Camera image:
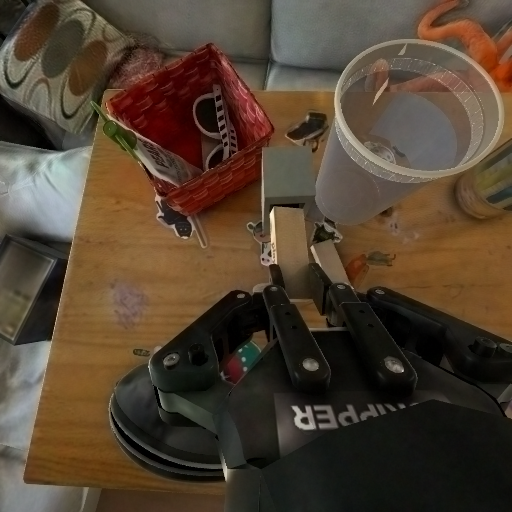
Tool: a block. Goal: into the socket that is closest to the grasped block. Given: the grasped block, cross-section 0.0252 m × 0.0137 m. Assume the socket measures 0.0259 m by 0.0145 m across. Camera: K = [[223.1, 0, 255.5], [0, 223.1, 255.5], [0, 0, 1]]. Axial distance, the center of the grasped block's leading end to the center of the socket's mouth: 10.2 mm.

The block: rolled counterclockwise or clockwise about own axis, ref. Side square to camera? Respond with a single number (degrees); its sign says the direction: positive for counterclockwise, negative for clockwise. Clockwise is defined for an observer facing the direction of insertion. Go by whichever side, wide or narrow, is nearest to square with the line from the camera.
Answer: -20
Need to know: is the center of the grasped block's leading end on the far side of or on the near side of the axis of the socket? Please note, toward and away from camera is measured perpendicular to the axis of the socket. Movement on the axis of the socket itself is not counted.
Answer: Near side
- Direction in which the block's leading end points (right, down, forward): [-0.02, -0.94, 0.34]
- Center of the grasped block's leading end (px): (286, 211)
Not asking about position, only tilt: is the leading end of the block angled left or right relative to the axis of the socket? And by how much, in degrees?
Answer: 0°
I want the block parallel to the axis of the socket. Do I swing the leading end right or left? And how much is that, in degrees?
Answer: 0°
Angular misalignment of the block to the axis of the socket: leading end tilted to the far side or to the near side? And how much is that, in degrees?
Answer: 8° to the far side
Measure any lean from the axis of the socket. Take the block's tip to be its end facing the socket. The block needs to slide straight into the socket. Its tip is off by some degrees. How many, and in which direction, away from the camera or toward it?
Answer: 8 degrees, away from the camera.
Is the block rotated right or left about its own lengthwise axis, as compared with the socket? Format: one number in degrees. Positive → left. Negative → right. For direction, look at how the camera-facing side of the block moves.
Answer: -12
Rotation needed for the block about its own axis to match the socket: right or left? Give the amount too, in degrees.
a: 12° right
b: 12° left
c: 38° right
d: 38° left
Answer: b
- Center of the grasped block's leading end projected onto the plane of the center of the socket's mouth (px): (285, 200)
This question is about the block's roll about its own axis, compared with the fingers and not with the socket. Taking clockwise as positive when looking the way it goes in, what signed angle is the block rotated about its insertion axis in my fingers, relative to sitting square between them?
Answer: 10°
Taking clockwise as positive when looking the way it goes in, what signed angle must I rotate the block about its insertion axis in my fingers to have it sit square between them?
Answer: -10°
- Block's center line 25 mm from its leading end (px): (288, 238)
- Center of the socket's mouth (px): (286, 207)
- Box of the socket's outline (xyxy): [271, 203, 302, 211]
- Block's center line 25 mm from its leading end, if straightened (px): (288, 240)
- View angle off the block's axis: 59°
